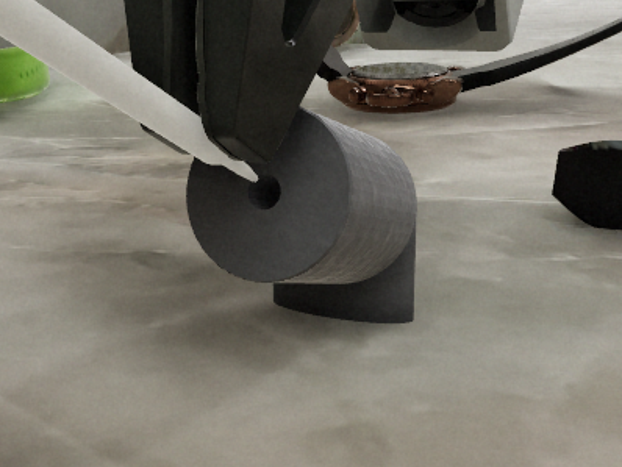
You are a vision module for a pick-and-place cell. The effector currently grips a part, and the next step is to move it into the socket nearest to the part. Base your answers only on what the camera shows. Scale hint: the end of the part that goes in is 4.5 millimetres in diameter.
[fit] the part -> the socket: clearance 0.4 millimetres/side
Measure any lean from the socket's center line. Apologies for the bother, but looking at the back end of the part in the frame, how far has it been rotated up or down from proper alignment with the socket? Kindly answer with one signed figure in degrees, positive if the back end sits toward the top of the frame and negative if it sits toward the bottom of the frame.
+9°

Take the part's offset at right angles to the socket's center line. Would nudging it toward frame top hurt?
Yes

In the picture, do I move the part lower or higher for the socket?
Move it lower in the picture.
